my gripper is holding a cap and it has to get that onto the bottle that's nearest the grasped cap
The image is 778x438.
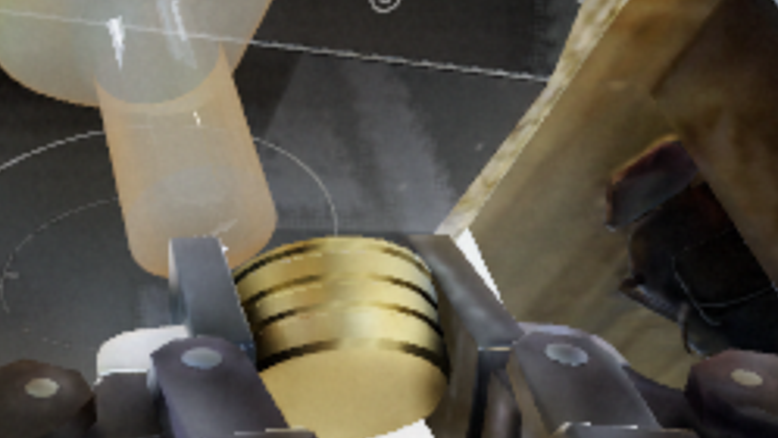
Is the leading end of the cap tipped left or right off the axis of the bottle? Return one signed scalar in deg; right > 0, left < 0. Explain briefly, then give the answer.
Leading end at (322, 297)
10 mm back along its center line: (332, 357)
If it were straight, that would be at (342, 354)
The difference has a component of 10.7 px left
At about 7.25 px/mm, that's 10.7 / 7.25 = 1.5 mm
Its back end leans asin(1.5 / 10) = 9° that way, so its leading end points right
Answer: +9

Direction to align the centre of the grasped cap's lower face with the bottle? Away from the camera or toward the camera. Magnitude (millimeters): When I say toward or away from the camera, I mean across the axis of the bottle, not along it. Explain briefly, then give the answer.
Leading end at (322, 297), bottle at (203, 233)
Gap along the axis ≈ 23.4 mm
Pushed straight on, it lands at (282, 178)
Its miss has a component of 29.9 px toward the camera
Scale that way ≈ 3.83 px/mm
Offset = 29.9 / 3.83 = 7.8 mm
Answer: 7.8 mm away

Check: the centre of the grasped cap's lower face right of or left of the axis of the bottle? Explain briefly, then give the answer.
Leading end at (322, 297), bottle at (203, 233)
Gap along the axis ≈ 23.4 mm
Pushed straight on, it lands at (282, 178)
Its miss has a component of 91.9 px right
Scale that way ≈ 6.22 px/mm
Offset = 91.9 / 6.22 = 14.8 mm
Answer: right
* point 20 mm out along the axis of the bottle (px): (229, 333)
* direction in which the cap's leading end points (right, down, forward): [-0.03, -0.82, 0.57]
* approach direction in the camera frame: [-0.16, -0.78, 0.61]
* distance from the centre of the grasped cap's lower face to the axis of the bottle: 16.7 mm
